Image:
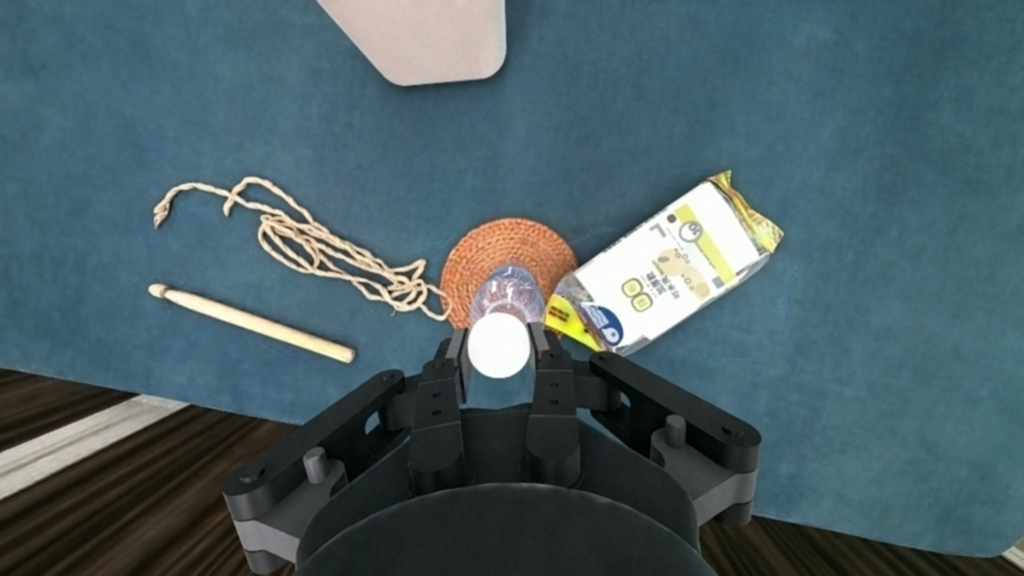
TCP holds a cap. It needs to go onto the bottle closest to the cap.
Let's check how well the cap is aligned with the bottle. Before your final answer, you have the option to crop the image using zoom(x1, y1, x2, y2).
zoom(430, 280, 540, 390)
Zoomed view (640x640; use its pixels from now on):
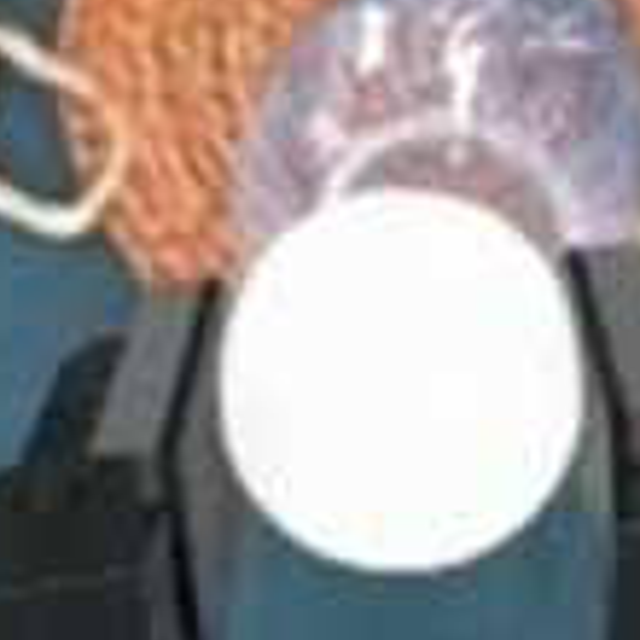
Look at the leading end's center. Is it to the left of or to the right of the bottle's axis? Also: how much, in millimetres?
2.7 mm left
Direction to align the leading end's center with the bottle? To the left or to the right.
Right
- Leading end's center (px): [401, 362]
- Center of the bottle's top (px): [446, 249]
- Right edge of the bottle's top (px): [588, 250]
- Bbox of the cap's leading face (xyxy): [224, 187, 577, 533]
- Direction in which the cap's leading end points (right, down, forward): [-0.03, -0.10, 0.99]
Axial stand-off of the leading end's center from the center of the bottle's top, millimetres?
Unclear when looking along the axis: probably 33 to 55 mm. A look from the side would settle it.
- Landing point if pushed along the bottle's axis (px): [422, 255]
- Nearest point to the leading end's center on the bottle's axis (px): [431, 354]
